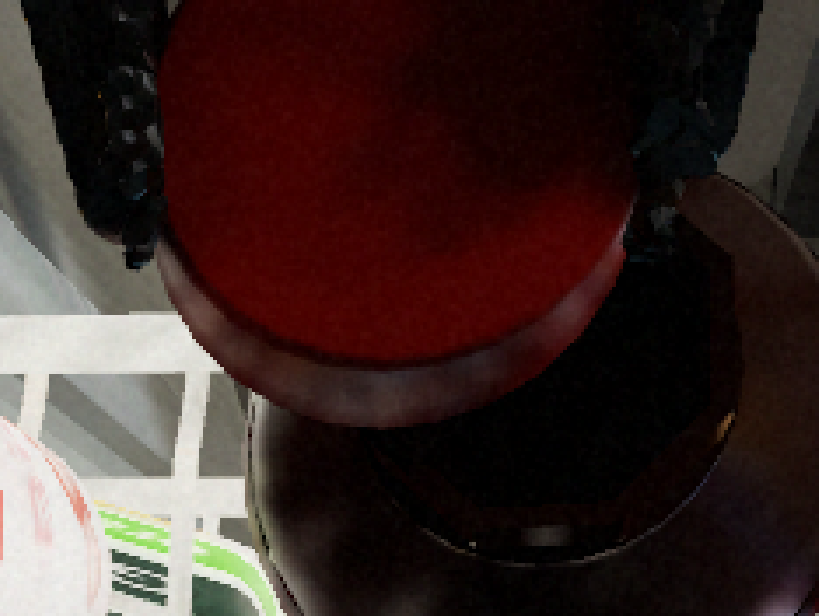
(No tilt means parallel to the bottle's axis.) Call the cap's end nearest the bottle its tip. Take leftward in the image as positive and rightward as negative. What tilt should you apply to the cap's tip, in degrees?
-5°

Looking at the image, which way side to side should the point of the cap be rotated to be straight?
Right

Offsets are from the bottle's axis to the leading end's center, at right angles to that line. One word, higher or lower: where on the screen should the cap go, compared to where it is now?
lower

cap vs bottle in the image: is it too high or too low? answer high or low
high

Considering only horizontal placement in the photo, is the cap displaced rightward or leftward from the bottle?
It's displaced leftward.

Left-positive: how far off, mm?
9.6 mm

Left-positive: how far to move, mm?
-9.6 mm
